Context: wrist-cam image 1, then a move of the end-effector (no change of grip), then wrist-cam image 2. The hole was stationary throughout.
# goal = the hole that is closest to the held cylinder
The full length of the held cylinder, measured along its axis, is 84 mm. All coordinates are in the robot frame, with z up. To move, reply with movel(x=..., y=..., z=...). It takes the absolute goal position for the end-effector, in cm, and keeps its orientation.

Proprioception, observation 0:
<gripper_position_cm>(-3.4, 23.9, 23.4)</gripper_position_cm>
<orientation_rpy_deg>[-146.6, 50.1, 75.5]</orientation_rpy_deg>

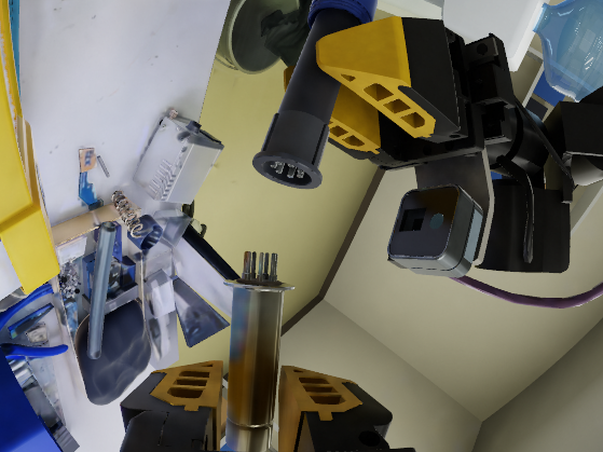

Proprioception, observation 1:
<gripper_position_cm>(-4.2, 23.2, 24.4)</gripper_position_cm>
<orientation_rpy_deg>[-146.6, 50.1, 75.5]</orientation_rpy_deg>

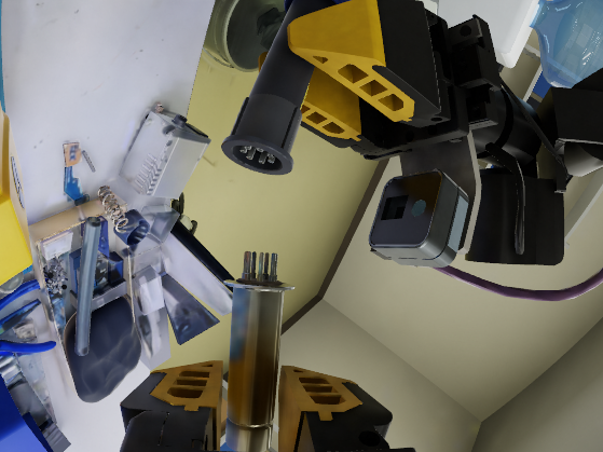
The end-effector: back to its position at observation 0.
movel(x=-3.4, y=23.9, z=23.4)
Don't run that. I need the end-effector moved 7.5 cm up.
movel(x=-4.2, y=23.2, z=31.9)
